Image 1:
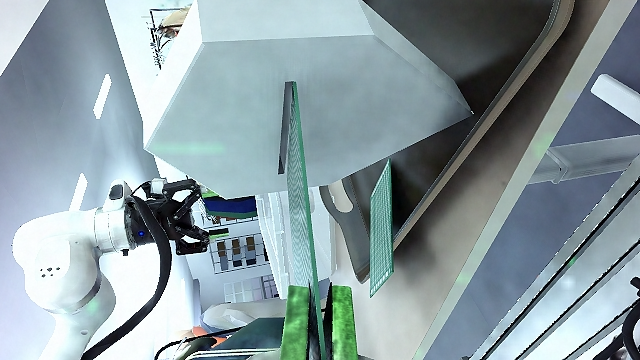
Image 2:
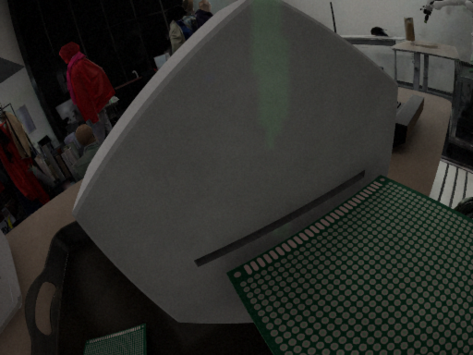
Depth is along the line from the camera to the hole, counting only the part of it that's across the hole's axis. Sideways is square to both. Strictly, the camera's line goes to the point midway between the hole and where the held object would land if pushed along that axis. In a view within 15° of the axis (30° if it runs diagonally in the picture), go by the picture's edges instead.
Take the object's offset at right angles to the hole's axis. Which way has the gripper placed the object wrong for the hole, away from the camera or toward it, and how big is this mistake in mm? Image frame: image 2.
Away from the camera, 4.8 mm.

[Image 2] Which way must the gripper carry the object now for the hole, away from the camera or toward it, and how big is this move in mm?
Toward the camera, 4.8 mm.

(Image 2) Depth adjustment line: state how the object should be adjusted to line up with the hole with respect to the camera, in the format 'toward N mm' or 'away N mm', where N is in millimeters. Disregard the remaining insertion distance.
toward 4.8 mm

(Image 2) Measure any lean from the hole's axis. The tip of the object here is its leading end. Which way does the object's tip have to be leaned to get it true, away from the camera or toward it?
Toward

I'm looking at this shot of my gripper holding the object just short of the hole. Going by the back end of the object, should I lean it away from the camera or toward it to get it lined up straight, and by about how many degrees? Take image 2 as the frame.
Away from the camera, 6.2°

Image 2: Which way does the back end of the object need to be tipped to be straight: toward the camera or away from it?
The back end needs to be tipped away from the camera.

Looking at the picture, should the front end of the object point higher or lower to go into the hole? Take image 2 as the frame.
higher

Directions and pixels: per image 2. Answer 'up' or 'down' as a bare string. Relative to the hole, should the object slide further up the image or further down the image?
down

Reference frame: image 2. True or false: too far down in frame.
False

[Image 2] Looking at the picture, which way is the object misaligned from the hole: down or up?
Up
